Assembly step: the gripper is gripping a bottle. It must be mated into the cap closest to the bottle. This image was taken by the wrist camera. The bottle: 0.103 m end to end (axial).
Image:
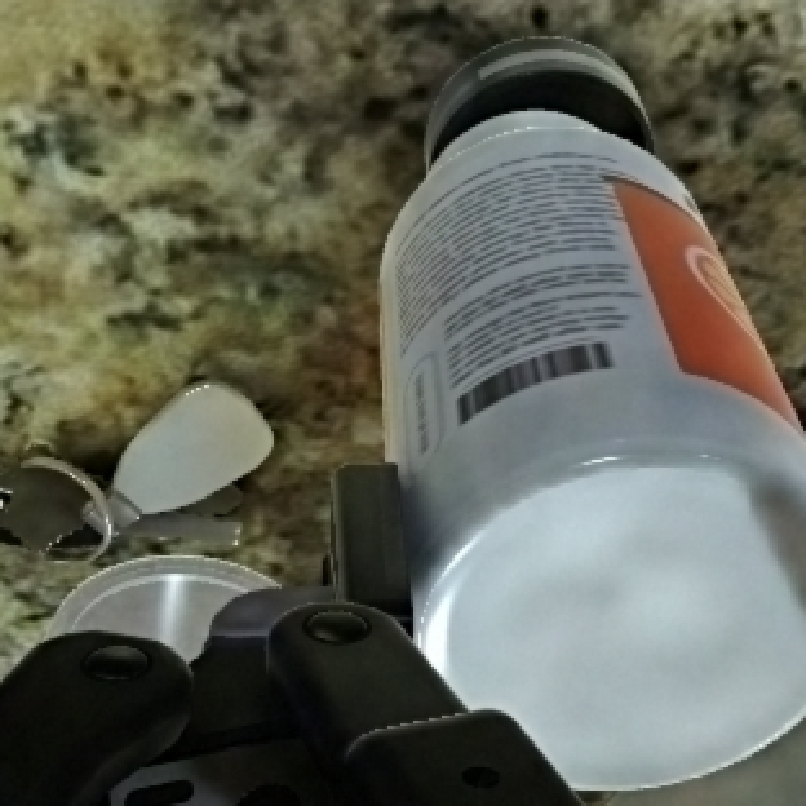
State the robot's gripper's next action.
Tilt the bottle's back end 7 deg further from the camera, pivoting on its leading end. Move the bottle 3.9 mm to the right and 3.1 mm further from the camera. Then guide it straight in.
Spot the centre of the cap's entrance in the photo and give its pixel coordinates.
[541, 174]
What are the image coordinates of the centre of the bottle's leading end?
[527, 216]
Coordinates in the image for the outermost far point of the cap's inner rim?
[560, 260]
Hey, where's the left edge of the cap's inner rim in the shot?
[438, 200]
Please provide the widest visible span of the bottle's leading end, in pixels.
225
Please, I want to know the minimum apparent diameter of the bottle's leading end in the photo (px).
199
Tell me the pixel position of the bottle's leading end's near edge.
[503, 114]
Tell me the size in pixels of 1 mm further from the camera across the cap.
4.9
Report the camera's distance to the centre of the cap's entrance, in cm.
25.6 cm
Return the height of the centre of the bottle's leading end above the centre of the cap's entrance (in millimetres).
16.3
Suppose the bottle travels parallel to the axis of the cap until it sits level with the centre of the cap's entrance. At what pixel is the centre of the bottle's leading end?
[516, 165]
